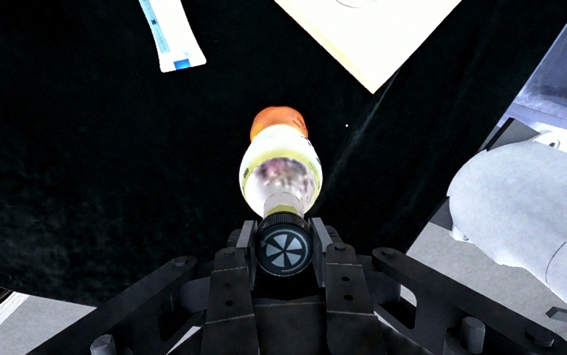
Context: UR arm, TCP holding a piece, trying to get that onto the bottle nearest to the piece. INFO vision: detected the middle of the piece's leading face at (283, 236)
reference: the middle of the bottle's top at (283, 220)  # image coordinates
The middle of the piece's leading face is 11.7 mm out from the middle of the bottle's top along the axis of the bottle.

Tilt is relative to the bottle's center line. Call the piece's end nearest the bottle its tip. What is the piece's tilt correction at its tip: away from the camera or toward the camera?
The tip needs 12° toward the camera.
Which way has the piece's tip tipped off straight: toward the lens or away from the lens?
Away from the lens, by 12°.
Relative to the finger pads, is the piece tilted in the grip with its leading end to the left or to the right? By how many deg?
0 degrees
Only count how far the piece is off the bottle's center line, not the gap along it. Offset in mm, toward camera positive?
-3.2 mm
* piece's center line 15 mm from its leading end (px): (284, 249)
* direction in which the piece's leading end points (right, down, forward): [-0.02, -0.25, 0.97]
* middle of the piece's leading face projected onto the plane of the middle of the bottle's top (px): (282, 224)
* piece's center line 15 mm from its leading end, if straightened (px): (284, 254)
